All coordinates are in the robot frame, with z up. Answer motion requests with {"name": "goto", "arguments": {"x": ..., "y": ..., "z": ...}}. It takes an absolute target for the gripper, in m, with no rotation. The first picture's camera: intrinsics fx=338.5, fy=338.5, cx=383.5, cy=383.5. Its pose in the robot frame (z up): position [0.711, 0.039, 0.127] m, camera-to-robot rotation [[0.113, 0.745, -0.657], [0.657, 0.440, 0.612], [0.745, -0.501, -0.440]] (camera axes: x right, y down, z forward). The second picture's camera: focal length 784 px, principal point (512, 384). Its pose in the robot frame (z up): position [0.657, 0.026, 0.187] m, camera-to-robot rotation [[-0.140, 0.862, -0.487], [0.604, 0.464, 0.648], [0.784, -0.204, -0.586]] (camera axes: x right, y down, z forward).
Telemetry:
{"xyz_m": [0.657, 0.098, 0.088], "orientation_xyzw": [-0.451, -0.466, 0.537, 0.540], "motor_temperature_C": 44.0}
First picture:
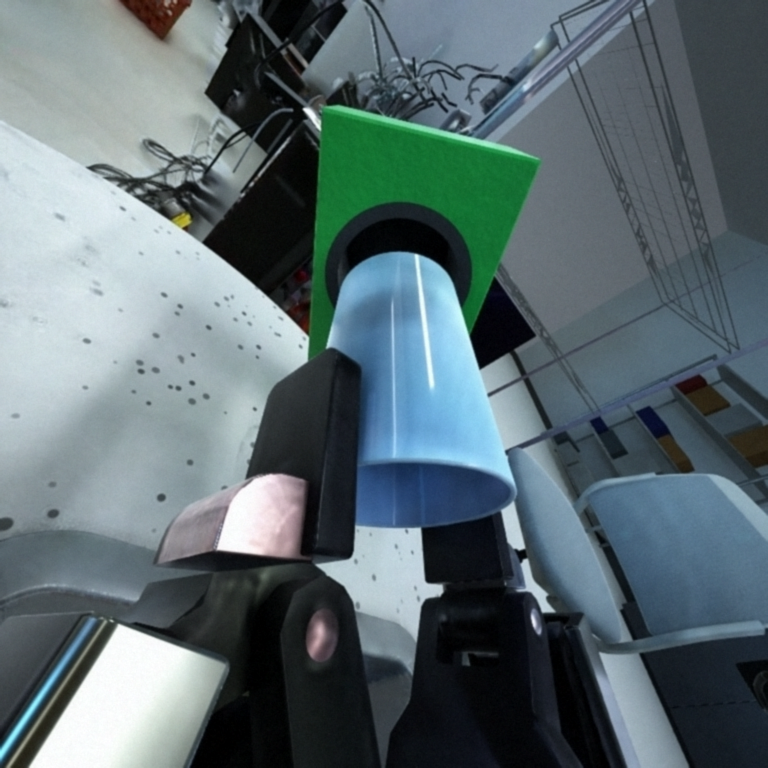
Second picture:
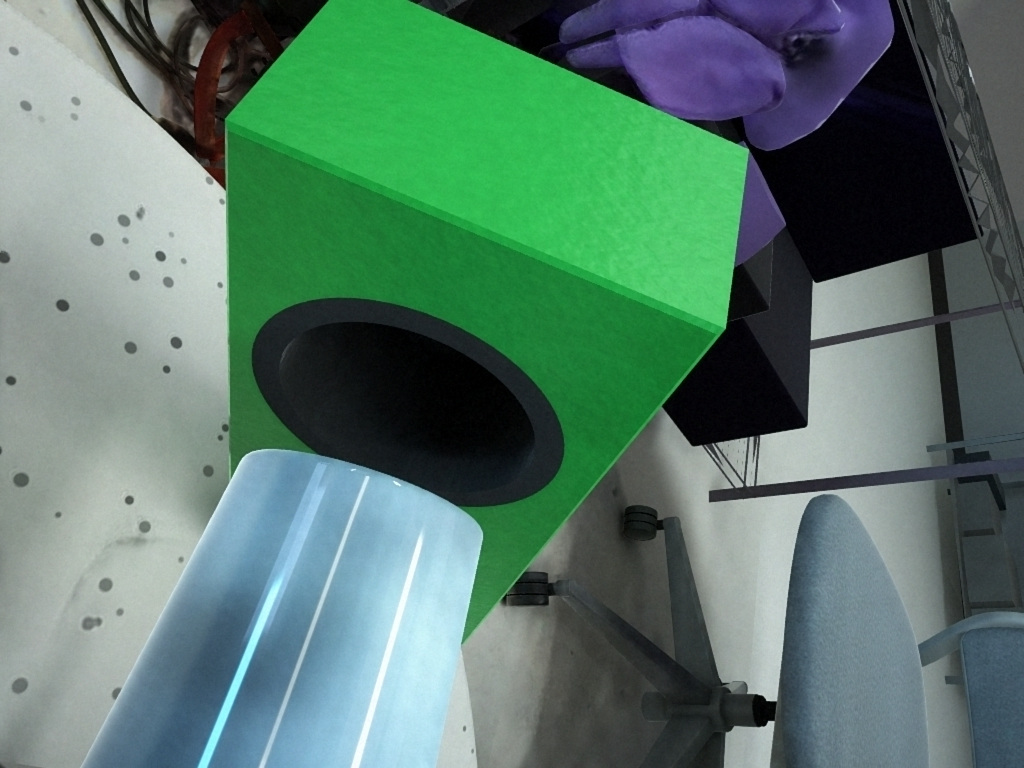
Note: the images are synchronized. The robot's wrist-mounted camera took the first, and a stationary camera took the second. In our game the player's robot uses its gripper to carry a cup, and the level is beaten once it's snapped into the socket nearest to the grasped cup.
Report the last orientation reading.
[-0.451, -0.466, 0.537, 0.540]
